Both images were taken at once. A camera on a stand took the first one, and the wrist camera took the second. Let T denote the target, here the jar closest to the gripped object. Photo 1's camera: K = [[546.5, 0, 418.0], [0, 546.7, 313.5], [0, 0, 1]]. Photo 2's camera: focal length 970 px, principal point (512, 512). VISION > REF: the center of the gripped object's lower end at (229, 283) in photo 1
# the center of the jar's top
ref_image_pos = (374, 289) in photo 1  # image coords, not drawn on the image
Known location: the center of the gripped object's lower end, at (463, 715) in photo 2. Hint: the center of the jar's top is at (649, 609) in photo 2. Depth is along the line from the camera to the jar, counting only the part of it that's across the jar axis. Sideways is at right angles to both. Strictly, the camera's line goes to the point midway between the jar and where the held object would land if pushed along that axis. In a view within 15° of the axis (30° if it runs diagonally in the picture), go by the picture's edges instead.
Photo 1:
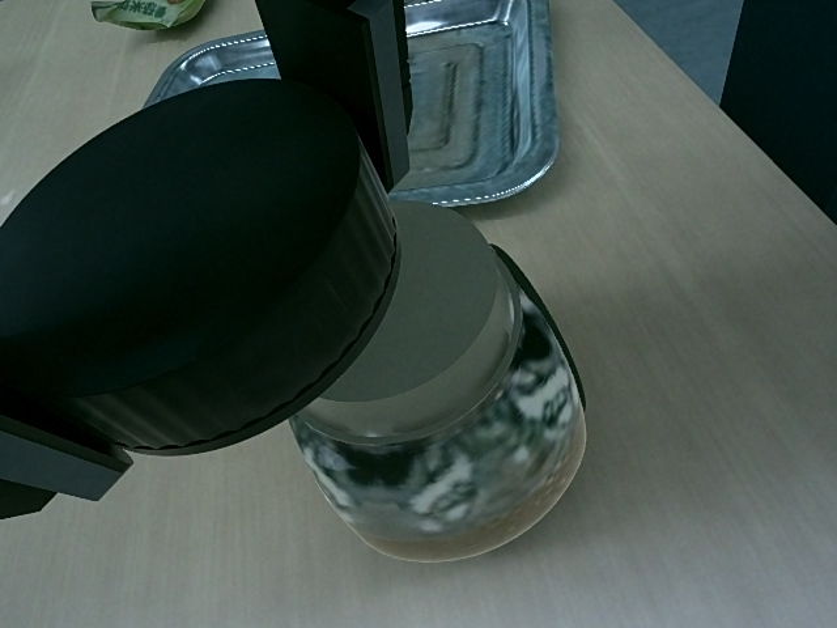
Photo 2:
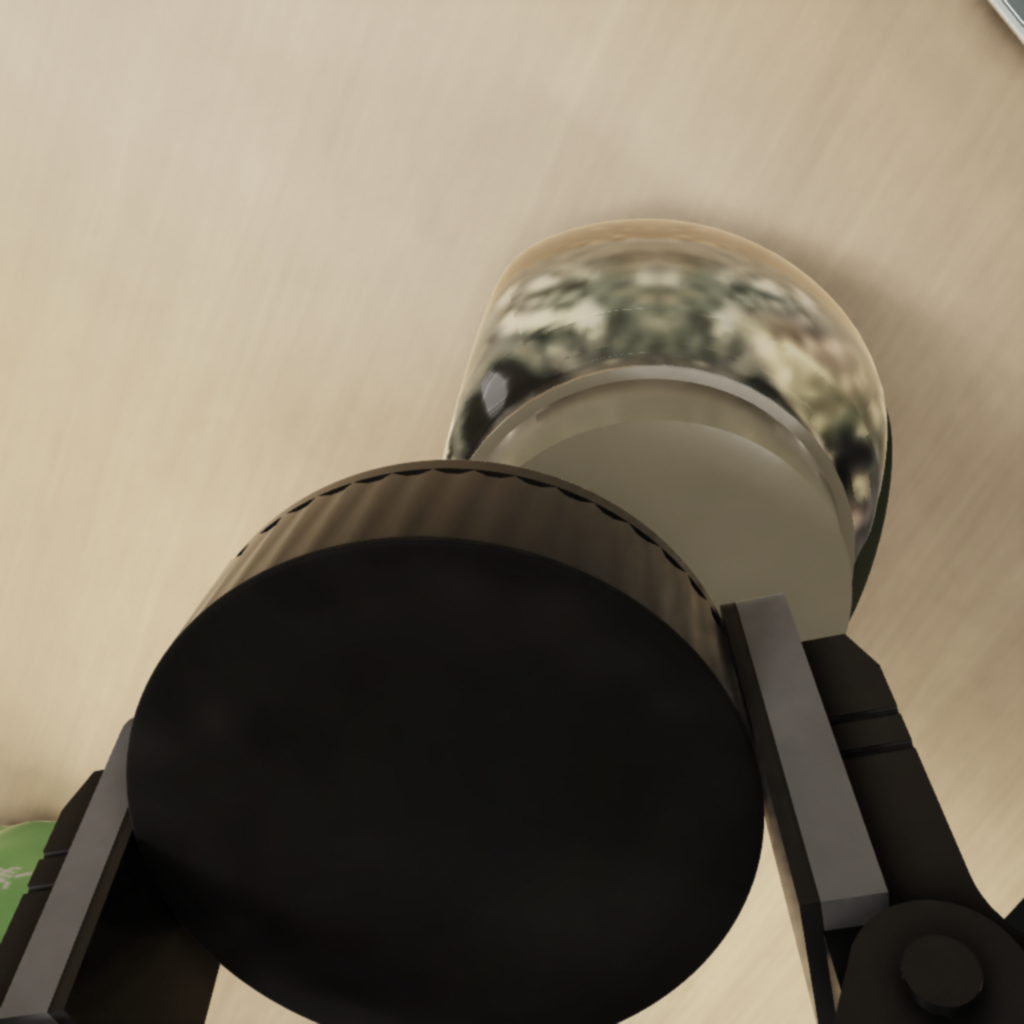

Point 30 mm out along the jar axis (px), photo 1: (323, 190)
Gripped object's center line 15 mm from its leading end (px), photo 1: (180, 225)
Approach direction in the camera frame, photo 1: [0.24, 0.56, 0.80]
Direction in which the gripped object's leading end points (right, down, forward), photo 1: [0.24, 0.56, 0.79]
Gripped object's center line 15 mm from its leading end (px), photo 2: (447, 800)
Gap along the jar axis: 25.6 mm
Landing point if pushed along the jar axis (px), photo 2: (483, 608)
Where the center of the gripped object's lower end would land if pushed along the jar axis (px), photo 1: (291, 355)
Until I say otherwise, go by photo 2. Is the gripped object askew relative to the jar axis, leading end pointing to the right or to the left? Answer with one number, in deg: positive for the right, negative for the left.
0
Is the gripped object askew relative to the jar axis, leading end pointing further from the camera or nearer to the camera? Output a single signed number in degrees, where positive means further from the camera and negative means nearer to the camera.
0
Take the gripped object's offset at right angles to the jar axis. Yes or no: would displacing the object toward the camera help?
Yes
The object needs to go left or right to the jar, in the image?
Right
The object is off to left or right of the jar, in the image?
Left
